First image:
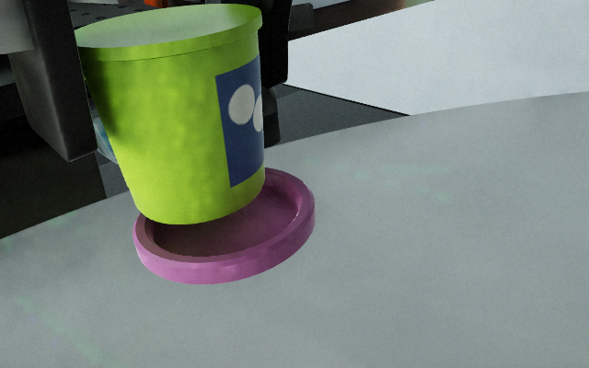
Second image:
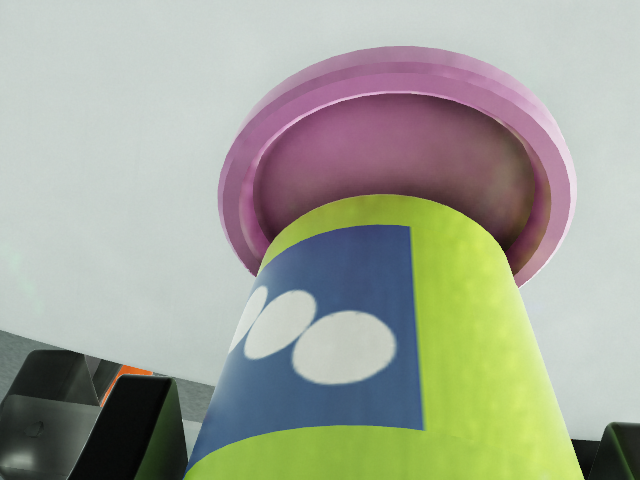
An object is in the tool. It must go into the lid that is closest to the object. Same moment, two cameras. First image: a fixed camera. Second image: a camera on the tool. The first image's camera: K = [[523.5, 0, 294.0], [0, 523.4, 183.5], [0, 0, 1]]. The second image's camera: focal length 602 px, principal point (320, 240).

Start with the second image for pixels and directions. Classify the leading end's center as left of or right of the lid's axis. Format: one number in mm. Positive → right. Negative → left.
-0.6
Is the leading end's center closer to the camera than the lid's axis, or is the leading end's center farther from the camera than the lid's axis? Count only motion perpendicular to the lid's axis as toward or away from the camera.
farther
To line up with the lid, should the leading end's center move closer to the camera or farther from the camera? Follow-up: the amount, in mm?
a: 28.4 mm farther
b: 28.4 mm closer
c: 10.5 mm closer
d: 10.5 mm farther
c
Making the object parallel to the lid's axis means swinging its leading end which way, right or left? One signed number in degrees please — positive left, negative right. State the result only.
0
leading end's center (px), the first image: (202, 189)
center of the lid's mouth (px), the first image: (224, 207)
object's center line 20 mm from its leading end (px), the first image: (189, 123)
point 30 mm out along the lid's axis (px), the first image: (205, 101)
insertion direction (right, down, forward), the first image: [0.09, 0.88, 0.47]
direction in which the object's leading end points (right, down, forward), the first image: [0.09, 0.88, 0.47]
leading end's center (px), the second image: (381, 282)
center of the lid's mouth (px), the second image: (388, 223)
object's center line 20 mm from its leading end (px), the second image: (374, 394)
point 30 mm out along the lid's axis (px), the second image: (379, 406)
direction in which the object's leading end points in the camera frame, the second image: [0.12, -0.67, 0.73]
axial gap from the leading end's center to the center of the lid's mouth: 1.7 mm
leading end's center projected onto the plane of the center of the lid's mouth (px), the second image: (382, 274)
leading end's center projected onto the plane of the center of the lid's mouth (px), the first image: (203, 195)
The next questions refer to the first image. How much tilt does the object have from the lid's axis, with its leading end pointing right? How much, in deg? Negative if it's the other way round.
0
